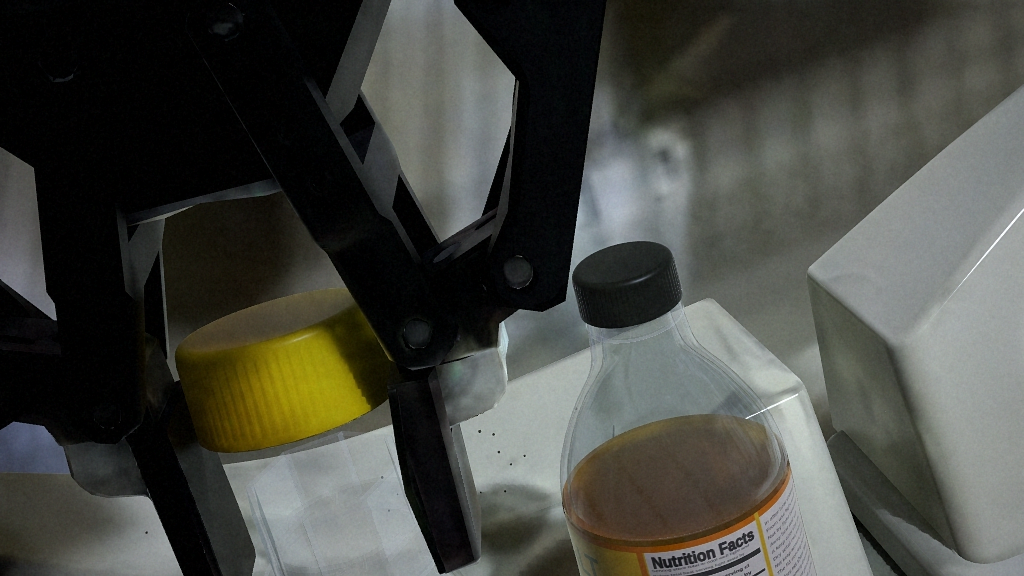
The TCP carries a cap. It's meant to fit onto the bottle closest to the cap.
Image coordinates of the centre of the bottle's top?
(323, 474)
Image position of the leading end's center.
(299, 411)
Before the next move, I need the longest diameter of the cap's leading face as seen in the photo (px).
207
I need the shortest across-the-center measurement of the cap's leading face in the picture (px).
53
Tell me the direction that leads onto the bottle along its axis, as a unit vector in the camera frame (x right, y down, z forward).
[0.25, 0.88, 0.40]
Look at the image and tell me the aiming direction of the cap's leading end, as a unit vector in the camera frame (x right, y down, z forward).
[0.25, 0.94, 0.22]
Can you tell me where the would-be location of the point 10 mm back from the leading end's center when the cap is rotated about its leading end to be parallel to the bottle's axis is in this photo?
(281, 360)
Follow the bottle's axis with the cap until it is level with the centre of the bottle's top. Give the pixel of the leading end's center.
(324, 484)
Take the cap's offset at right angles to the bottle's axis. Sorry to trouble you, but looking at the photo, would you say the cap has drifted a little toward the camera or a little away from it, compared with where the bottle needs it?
toward
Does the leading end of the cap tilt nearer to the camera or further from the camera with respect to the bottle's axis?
nearer
